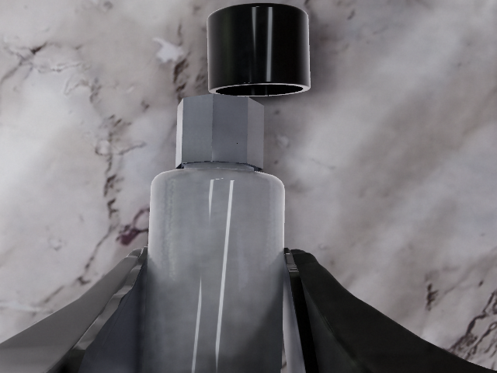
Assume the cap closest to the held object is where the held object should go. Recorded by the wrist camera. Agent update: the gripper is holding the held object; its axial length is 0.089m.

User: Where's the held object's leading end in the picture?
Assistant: (220, 105)
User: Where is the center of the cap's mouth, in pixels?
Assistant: (259, 90)
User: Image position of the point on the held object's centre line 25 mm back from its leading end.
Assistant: (217, 200)
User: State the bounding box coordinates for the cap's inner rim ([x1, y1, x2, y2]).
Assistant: [215, 84, 303, 95]
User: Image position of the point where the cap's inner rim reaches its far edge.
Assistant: (258, 95)
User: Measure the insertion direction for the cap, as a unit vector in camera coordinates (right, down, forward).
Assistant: [-0.03, -1.00, -0.05]
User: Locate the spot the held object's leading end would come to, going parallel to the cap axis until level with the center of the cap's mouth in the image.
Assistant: (219, 87)
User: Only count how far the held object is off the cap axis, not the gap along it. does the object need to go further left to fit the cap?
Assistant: no
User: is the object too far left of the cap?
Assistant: yes
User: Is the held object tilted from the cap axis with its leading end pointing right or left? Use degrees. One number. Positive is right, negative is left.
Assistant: 3
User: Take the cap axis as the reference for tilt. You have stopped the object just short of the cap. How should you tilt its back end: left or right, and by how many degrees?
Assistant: Right, 3°
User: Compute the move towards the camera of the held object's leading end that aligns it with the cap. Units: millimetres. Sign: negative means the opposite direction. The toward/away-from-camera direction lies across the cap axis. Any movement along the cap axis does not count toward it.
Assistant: -8
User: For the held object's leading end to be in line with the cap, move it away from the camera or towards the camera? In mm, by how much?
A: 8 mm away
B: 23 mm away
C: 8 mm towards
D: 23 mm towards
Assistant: A
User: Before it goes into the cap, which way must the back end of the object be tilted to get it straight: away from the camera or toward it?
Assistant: The back end must be tilted 10° away from the camera.
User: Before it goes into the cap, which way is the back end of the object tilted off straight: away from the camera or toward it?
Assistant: The back end is tilted 10° toward the camera.
